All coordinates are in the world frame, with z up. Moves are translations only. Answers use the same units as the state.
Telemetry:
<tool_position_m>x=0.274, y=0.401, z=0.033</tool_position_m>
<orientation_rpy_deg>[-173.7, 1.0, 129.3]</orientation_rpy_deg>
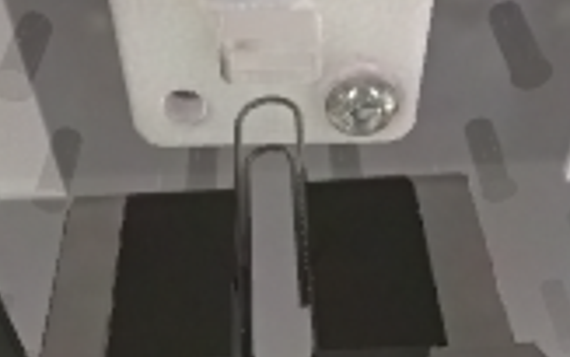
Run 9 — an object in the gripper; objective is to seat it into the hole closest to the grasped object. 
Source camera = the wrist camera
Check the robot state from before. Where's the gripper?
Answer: x=0.274, y=0.401, z=0.033

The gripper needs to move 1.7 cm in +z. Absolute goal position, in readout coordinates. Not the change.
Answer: x=0.274, y=0.401, z=0.050

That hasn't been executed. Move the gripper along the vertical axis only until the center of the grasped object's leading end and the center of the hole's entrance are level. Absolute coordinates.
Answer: x=0.274, y=0.401, z=0.027
